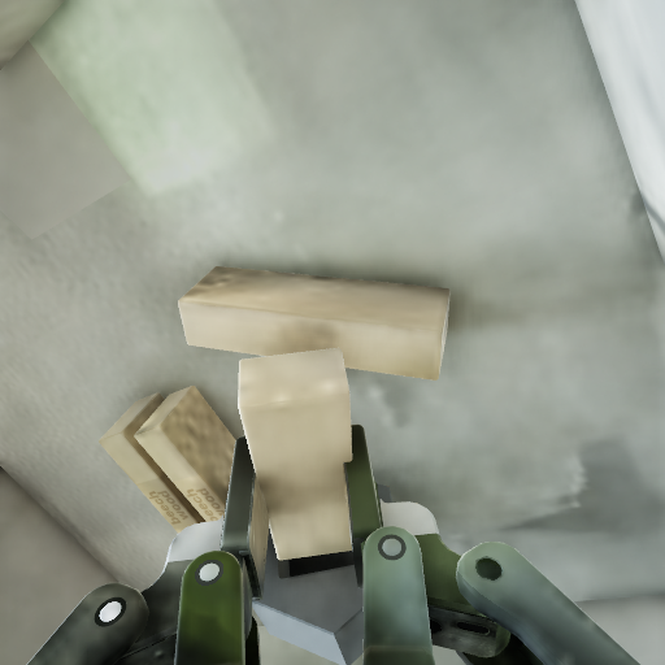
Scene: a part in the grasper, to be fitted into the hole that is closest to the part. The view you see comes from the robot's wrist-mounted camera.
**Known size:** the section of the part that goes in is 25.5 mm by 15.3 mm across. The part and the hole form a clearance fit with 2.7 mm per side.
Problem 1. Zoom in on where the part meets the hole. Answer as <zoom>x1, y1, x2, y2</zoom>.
<zoom>90, 325, 430, 665</zoom>
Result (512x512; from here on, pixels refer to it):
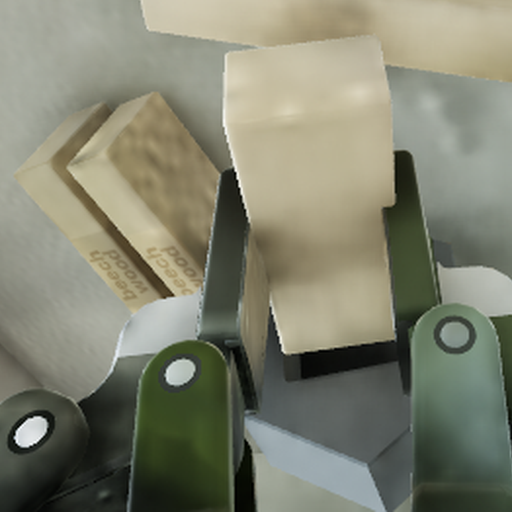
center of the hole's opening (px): (350, 322)
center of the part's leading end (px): (339, 314)
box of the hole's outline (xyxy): [279, 266, 429, 383]
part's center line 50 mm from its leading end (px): (312, 177)
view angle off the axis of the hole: 28 deg
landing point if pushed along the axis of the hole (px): (340, 319)
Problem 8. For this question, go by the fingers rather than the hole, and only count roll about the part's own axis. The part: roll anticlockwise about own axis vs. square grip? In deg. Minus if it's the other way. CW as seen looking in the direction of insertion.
2
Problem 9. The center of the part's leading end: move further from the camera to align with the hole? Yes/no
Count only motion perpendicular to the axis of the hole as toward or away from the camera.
no
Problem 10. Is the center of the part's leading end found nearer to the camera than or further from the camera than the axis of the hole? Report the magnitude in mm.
further, 1.6 mm
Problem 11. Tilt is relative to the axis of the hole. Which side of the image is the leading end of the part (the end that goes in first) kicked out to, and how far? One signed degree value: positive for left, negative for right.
4°
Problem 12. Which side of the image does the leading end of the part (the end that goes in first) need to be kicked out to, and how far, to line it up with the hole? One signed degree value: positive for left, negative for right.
-4°
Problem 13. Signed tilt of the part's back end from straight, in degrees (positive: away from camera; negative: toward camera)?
-2°
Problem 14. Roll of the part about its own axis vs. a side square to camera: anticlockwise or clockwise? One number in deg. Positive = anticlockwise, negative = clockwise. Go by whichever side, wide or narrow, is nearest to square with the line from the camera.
-6
